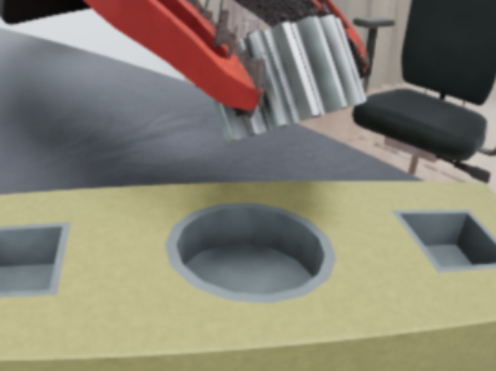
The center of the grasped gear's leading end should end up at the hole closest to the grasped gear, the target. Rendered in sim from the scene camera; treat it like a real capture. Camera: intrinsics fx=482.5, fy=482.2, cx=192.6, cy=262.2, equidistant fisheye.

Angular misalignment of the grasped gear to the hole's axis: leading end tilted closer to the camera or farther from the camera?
closer
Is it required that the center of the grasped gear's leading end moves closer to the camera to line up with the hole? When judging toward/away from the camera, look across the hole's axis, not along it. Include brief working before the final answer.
Leading end at (296,120), hole at (251,245)
Gap along the axis ≈ 36.4 mm
Pushed straight in, it lands at (283,226)
Its miss has a component of 23.1 px farther from the camera
Scale that way ≈ 1.75 px/mm
Offset = 23.1 / 1.75 = 13.2 mm
=> yes
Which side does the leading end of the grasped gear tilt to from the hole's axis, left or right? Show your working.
Leading end at (296,120)
20 mm back along its center line: (275,55)
If it were straight, that would be at (303,54)
The difference has a component of 28.1 px left
At about 3.58 px/mm, that's 28.1 / 3.58 = 7.8 mm
Its tail end leans asin(7.8 / 20) = 23° that way, so its leading end points right
=> right
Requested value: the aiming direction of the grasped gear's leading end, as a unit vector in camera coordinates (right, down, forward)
[0.32, 0.92, 0.24]
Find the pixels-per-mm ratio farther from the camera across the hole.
1.9
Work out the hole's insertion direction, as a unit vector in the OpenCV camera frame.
[-0.01, 0.80, 0.61]
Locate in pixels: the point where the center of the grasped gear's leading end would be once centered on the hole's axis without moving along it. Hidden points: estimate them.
(261,133)
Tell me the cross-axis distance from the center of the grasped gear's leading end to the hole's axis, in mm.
16.2 mm
